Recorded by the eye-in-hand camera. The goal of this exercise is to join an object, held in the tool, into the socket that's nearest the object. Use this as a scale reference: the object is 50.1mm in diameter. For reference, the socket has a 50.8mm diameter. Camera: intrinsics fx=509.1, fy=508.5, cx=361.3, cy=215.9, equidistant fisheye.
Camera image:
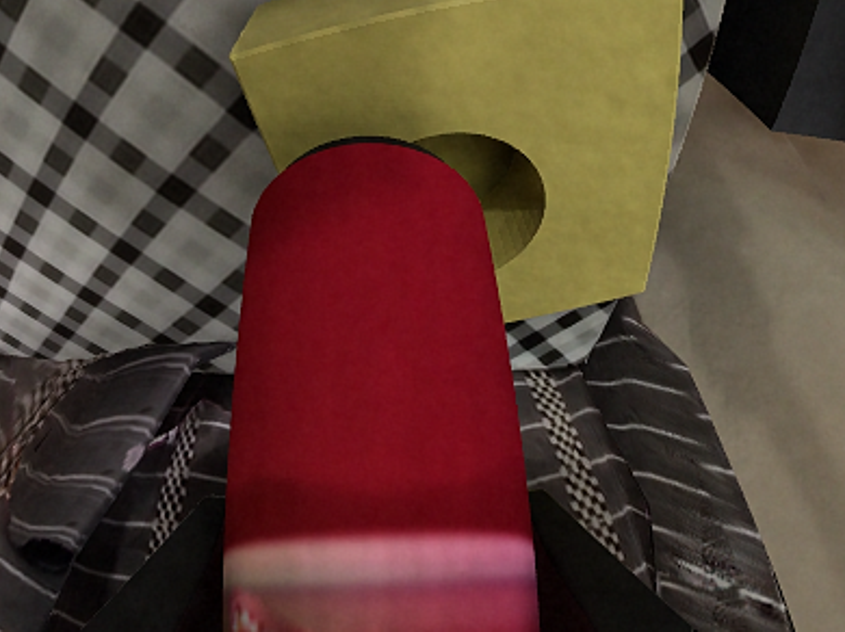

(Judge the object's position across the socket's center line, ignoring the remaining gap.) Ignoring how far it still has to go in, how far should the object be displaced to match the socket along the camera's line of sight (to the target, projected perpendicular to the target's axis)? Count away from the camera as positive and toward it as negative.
+13.2 mm

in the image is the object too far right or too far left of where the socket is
too far left
